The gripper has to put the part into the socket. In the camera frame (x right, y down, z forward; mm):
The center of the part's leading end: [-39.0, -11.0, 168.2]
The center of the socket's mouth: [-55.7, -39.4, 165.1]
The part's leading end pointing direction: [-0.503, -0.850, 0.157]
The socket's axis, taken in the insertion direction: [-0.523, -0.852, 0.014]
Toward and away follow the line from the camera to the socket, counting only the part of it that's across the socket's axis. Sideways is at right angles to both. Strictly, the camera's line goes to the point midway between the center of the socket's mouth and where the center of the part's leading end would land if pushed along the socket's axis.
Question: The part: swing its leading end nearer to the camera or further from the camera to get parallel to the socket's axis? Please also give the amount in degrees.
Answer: nearer, 8 degrees

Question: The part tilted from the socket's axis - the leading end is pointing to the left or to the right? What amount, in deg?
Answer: right, 2 degrees

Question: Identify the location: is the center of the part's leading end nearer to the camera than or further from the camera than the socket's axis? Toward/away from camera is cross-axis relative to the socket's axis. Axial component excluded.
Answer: further
